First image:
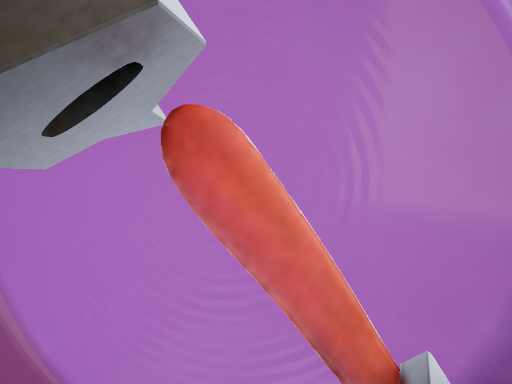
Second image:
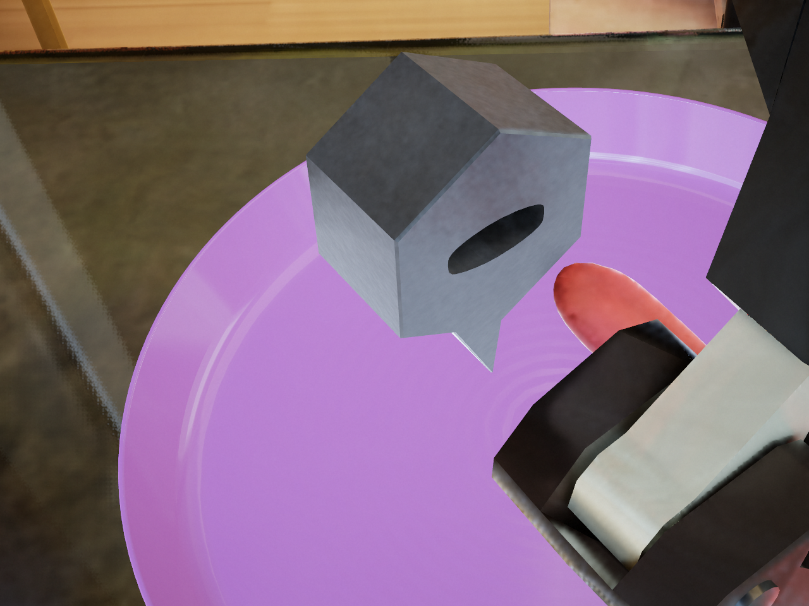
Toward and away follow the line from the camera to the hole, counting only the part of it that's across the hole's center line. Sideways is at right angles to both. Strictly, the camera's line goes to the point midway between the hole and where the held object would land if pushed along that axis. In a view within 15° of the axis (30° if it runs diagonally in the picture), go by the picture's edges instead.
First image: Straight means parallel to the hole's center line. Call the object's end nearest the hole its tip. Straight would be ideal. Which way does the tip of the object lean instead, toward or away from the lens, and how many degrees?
Toward the lens, 5°
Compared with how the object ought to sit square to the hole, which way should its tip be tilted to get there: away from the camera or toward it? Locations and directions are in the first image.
Away from the camera
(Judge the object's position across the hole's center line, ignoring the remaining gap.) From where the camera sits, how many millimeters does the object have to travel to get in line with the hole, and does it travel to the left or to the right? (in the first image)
13 mm, to the left
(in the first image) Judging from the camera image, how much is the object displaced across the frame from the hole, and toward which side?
13 mm toward the right
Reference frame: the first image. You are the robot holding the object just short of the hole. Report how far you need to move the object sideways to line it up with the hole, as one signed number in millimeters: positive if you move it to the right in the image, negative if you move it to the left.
-13 mm
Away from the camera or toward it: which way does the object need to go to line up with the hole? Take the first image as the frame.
toward
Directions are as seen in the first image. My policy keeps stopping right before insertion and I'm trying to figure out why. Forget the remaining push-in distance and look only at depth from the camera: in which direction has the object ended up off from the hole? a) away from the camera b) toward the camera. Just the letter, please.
a
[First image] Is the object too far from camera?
Yes
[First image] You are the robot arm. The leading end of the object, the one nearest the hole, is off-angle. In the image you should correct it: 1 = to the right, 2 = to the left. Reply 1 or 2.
1
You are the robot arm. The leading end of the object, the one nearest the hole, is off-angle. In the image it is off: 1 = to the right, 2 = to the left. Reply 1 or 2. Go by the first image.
2
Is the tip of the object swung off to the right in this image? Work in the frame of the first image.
No.
